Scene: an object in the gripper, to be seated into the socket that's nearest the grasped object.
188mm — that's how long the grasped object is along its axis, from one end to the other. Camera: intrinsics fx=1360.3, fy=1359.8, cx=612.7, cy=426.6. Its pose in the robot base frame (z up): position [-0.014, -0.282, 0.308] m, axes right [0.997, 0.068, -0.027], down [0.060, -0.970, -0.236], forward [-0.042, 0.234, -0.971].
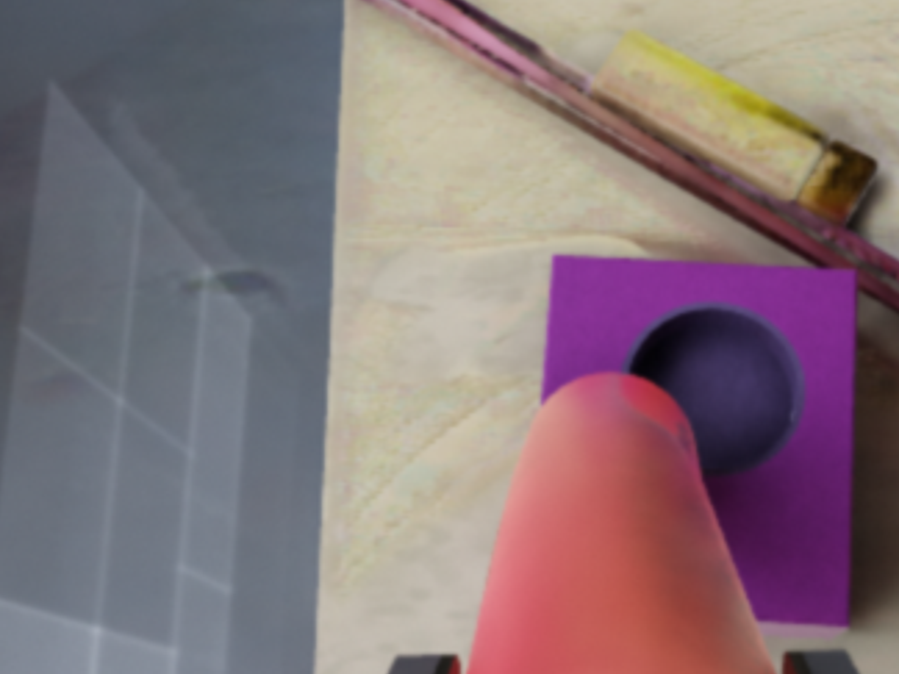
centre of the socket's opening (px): [712, 388]
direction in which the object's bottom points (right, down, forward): [-0.02, -0.18, 0.98]
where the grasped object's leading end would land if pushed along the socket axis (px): [611, 462]
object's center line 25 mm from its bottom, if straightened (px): [607, 427]
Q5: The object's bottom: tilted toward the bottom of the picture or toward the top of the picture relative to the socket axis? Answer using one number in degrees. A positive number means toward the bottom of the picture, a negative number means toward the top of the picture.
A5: -24
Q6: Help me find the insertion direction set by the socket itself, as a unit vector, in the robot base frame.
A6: [0.00, 0.00, -1.00]
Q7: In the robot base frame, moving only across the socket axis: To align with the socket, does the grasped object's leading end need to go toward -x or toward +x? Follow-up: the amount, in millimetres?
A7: +x, 21.7 mm
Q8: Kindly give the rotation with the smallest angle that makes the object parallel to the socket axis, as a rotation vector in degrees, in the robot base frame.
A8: [-24, -4, 0]
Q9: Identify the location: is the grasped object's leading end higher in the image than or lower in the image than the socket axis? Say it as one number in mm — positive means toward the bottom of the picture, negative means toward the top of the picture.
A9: 17.2
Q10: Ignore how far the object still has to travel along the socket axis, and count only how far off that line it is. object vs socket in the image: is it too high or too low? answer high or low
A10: low
